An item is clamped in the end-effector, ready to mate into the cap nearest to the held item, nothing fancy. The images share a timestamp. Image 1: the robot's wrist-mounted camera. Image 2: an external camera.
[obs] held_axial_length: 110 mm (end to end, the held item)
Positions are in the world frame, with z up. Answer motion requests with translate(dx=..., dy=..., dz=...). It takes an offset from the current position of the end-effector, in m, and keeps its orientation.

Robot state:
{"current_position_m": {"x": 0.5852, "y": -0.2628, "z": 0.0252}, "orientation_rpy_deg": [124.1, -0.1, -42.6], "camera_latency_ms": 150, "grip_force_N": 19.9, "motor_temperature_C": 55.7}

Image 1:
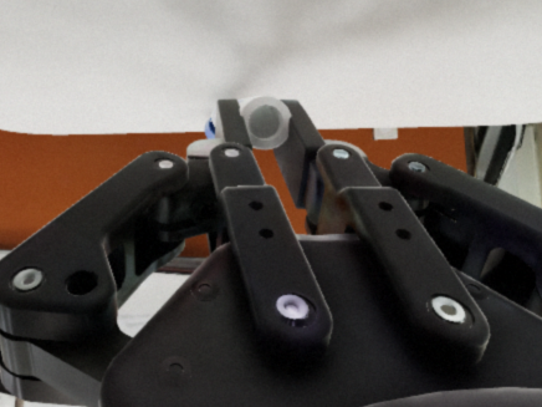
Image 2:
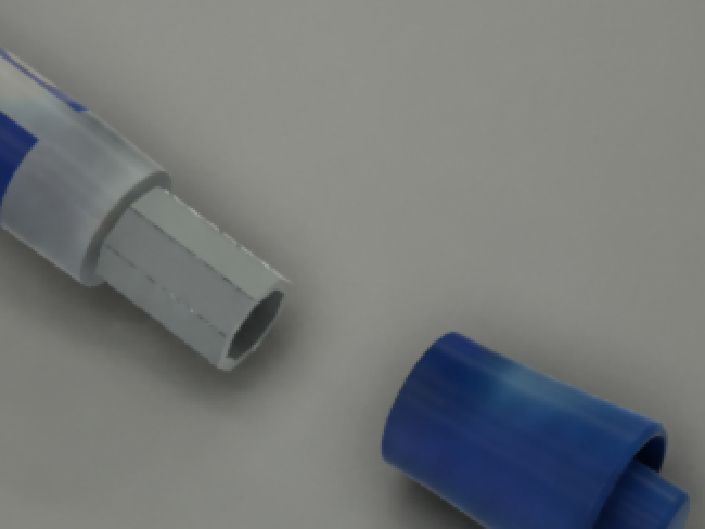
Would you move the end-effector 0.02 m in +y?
translate(dx=0.0000, dy=0.0200, dz=0.0000)
